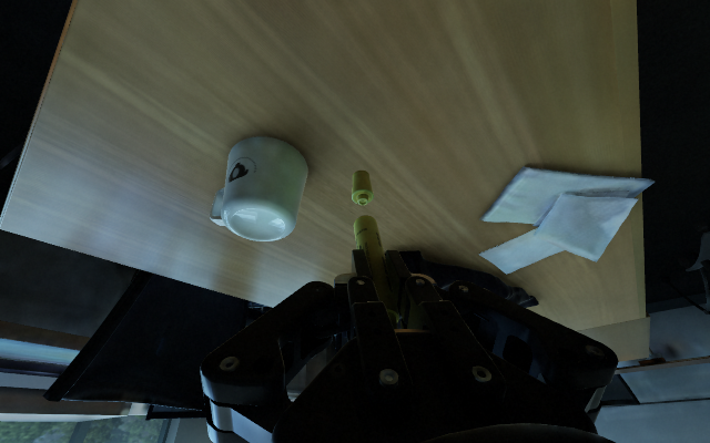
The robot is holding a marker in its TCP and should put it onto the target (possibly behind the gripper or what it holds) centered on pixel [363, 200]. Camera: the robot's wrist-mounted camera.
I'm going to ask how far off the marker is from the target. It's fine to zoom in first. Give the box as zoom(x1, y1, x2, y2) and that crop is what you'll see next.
zoom(310, 160, 430, 280)
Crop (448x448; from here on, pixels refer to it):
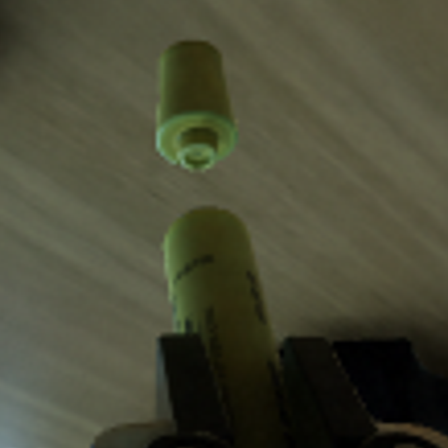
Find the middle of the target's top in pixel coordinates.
(198, 151)
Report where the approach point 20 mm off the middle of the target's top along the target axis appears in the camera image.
(204, 223)
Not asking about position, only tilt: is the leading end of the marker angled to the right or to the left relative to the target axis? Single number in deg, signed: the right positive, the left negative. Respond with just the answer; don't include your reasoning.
-3
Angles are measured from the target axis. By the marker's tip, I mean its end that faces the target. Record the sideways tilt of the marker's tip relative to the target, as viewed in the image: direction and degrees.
Left, 3°
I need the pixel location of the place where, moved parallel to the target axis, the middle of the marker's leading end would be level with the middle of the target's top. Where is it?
(198, 152)
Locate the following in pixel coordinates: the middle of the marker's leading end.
(206, 241)
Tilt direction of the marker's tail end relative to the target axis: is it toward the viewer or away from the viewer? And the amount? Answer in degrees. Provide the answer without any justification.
toward, 22°
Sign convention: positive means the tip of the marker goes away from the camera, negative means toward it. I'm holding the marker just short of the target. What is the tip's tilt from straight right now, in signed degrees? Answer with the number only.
22
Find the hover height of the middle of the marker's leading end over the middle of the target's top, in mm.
24 mm
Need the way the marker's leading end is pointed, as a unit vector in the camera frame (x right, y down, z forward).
[-0.07, -0.52, 0.85]
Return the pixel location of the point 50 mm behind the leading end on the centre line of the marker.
(236, 397)
